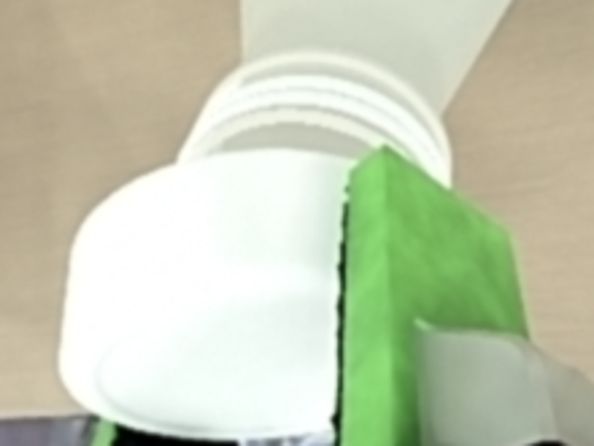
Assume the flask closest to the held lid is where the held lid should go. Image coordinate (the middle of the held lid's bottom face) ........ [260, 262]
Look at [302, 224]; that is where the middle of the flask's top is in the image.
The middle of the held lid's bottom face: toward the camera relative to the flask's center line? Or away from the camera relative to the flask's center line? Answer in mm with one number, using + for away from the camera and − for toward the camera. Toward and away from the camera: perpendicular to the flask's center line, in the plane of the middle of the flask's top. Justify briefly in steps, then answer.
Leading end at [260, 262], flask at [302, 224]
Gap along the axis ≈ 13.4 mm
Pushed straight on, it lands at [278, 206]
Its miss has a component of 10.1 px toward the camera
Scale that way ≈ 4.4 px/mm
Offset = 10.1 / 4.4 = 2.3 mm
So: -2.3
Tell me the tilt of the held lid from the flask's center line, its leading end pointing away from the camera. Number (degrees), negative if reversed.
-11
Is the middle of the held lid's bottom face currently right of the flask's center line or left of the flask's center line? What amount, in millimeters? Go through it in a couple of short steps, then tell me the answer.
Leading end at [260, 262], flask at [302, 224]
Gap along the axis ≈ 13.4 mm
Pushed straight on, it lands at [278, 206]
Its miss has a component of 28.2 px left
Scale that way ≈ 5.95 px/mm
Offset = 28.2 / 5.95 = 4.7 mm
So: left, 4.7 mm
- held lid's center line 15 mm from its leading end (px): [266, 354]
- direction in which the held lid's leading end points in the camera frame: [-0.09, -0.80, 0.59]
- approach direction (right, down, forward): [0.19, -0.63, 0.76]
